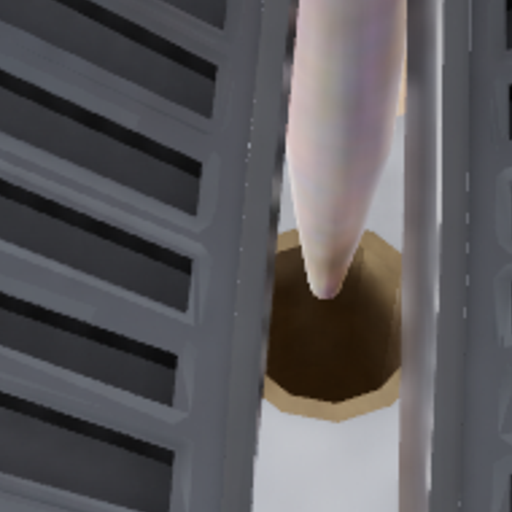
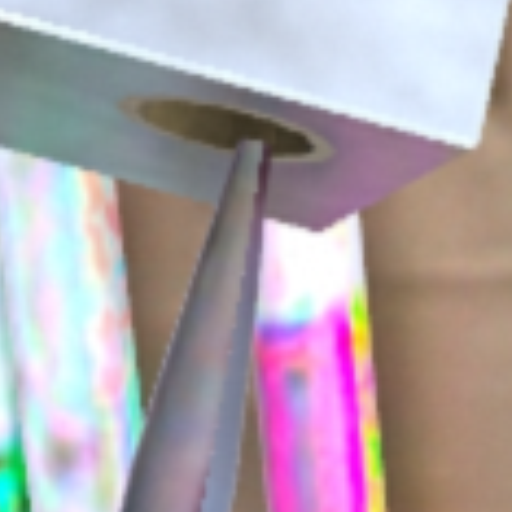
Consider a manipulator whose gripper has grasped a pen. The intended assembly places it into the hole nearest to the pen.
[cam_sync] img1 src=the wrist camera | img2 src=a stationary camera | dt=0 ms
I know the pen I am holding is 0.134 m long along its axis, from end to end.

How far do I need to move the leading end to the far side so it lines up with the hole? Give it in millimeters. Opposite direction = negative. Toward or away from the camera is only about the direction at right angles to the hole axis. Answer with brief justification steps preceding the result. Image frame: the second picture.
The second picture: leading end at [255, 144], hole at [225, 128]
The first picture: leading end at [325, 285], hole at [328, 319]
Let g be the gap along the axis, d the offset away from the second picture's camera, and s the offset to the right in the second picture
s ≈ 2.2 mm
In the second picture it looks 0.5 mm out along the axis: 0.98 g + 0.22 d = 0.5
In the first picture it looks -0.5 mm across the axis (right is positive): 0.78 d - 0.62 s = -0.5
Solving: g = 0.3 mm, d = 1.1 mm
Final answer: -1.1
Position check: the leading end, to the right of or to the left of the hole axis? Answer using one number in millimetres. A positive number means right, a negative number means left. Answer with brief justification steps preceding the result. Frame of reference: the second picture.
Leading end at [255, 144], hole at [225, 128]
Gap along the axis ≈ 0.3 mm
Pushed straight in, it lands at [256, 139]
Its miss has a component of 33.4 px right
Scale that way ≈ 15.51 px/mm
Offset = 33.4 / 15.51 = 2.2 mm
Final answer: 2.2
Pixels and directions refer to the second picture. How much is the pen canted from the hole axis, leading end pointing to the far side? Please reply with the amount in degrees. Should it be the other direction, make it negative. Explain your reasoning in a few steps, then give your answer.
If it were straight, the pen would be seen about 78° from end-on
It's seen about 77° from end-on
Its back end leans 78 - 77 = 1° to the near side, so its leading end points to the far side
Final answer: 1
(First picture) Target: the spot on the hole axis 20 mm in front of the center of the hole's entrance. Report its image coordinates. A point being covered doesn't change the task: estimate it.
[345, 181]
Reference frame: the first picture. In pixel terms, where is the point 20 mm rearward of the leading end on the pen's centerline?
[338, 145]
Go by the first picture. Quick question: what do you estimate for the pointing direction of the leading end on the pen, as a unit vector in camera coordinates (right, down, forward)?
[-0.03, 0.57, 0.82]
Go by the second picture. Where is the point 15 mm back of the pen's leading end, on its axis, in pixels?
[206, 367]
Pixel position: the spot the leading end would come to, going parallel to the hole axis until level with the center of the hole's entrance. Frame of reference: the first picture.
[324, 286]
